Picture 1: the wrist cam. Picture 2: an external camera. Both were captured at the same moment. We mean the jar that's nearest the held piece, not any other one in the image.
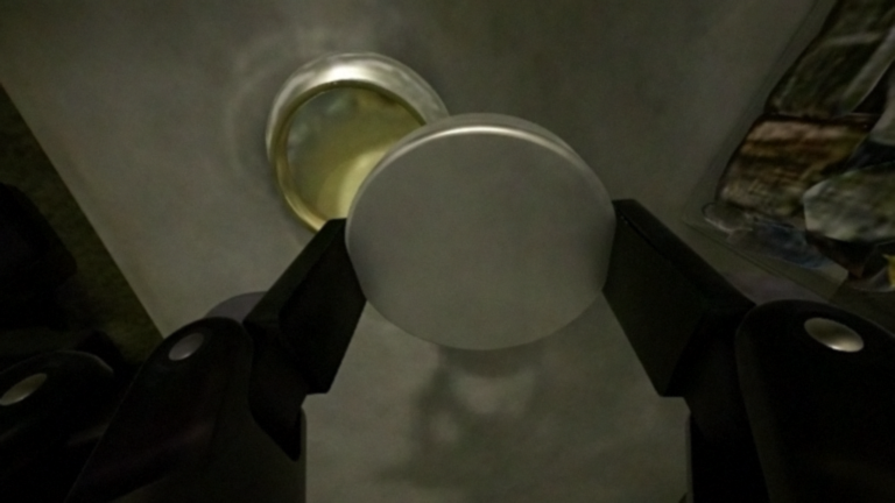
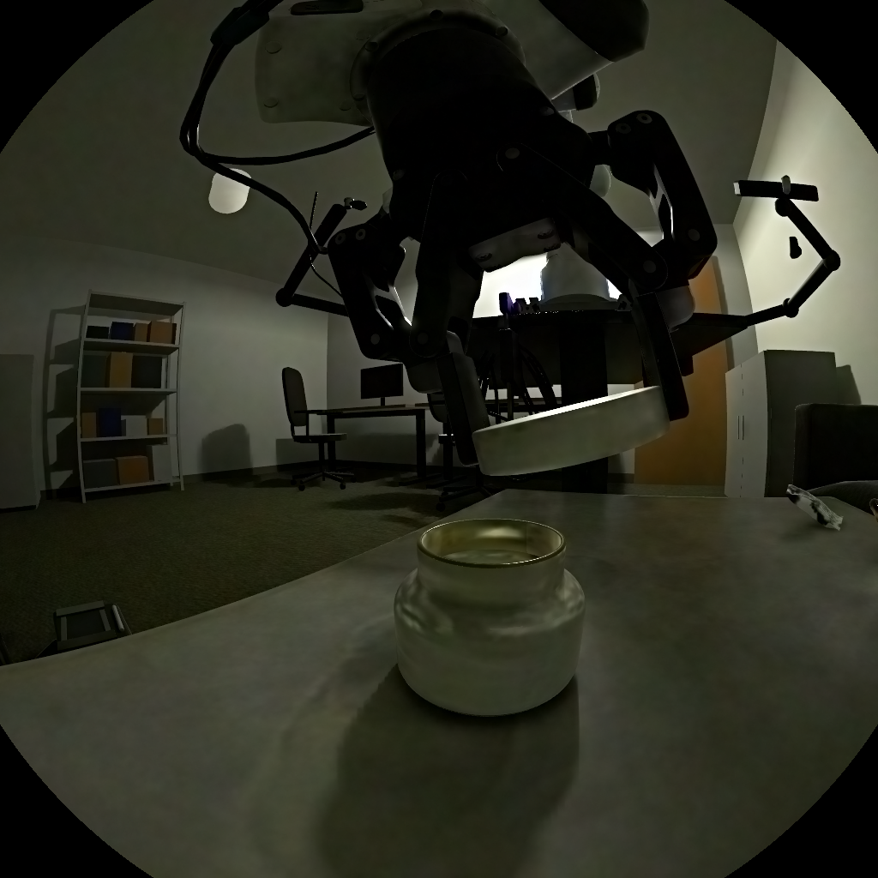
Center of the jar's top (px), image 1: (360, 176)
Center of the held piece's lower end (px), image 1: (475, 238)
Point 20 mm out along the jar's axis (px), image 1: (352, 193)
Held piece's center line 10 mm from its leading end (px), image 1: (475, 259)
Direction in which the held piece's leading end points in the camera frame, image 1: [0.08, -0.56, 0.82]
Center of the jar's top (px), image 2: (491, 537)
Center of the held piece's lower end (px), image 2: (575, 447)
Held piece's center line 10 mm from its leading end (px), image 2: (568, 417)
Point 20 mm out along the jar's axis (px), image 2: (491, 488)
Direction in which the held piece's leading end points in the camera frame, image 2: [0.25, 0.97, 0.02]
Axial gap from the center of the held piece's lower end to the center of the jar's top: 36.9 mm
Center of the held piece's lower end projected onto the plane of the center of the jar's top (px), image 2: (570, 555)
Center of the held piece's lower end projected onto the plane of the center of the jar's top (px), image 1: (454, 196)
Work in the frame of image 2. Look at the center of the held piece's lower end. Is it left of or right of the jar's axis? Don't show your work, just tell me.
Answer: Right
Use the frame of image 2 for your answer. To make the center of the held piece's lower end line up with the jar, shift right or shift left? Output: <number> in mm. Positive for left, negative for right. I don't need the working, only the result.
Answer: 29.7
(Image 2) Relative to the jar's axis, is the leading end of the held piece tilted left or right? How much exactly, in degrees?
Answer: Right, 13°
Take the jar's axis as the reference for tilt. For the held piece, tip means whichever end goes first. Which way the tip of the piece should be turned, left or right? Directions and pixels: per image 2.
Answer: It should be turned to the left.
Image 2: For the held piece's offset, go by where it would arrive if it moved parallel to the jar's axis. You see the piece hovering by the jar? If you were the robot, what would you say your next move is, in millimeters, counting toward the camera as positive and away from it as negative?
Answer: -18.9 mm
